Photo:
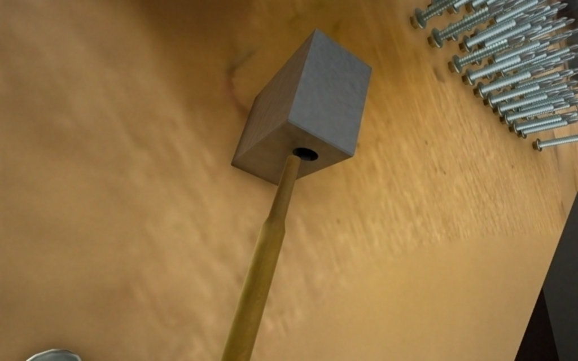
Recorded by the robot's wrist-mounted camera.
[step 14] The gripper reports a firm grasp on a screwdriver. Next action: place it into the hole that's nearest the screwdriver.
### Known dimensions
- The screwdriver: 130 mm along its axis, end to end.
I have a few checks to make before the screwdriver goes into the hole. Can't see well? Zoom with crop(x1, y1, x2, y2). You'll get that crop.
crop(200, 90, 370, 260)
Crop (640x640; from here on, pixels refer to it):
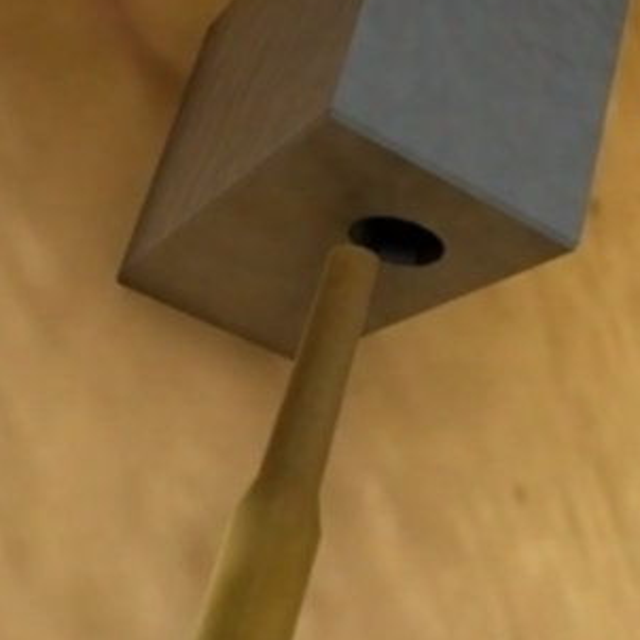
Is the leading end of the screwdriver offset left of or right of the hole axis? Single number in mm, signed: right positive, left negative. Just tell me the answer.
-2.6
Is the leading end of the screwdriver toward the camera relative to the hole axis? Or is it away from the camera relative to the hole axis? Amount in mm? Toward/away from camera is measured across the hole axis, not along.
0.0 mm
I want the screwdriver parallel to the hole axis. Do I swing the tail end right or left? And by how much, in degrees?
0°
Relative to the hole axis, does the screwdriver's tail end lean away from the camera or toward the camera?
Away
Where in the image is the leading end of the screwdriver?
(355, 254)
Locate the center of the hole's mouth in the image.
(395, 242)
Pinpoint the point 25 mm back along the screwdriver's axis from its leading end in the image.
(252, 605)
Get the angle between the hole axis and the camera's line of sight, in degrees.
64°
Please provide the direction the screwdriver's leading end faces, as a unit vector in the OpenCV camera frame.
[0.27, -0.92, 0.27]
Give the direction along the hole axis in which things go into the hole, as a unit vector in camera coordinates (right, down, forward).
[0.26, -0.90, 0.35]
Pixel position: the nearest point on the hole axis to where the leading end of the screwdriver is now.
(389, 264)
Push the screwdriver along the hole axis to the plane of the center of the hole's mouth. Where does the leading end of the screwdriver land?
(361, 232)
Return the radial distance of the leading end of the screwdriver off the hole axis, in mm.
2.6 mm
